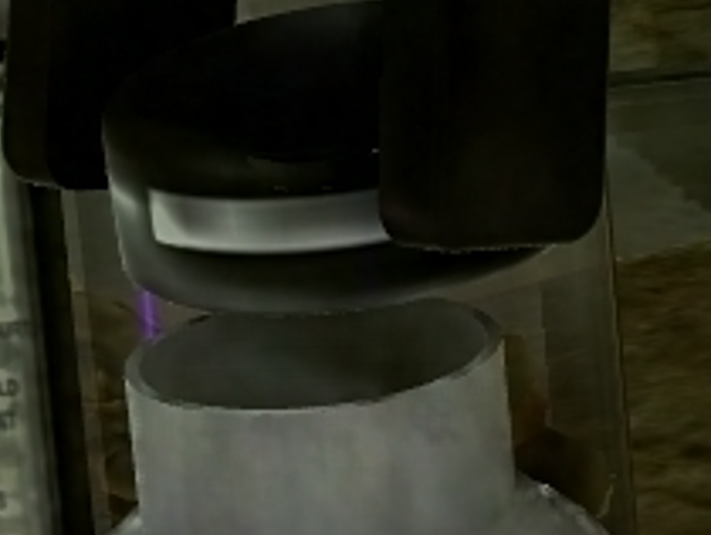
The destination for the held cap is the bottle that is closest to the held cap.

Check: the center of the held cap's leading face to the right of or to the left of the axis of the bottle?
right
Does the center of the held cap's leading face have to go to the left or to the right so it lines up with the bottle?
left
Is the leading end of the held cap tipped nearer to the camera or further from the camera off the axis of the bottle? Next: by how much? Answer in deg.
2 degrees further
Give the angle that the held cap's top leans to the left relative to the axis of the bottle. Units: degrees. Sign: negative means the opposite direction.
3
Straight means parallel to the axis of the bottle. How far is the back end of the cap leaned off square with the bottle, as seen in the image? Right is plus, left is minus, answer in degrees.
-3°
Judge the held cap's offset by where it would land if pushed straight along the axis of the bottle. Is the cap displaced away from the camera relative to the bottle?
Yes
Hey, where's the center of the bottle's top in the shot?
(313, 351)
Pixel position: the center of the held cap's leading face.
(357, 231)
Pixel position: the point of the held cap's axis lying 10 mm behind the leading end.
(340, 120)
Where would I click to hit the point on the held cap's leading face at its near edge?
(367, 311)
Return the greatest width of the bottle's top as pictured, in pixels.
378
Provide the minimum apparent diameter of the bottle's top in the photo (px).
118
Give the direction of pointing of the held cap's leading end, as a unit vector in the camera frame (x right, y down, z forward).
[0.14, 0.94, 0.32]
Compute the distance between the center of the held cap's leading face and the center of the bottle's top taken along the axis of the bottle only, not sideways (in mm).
6.9
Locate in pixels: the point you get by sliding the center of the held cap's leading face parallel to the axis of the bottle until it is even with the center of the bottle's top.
(365, 308)
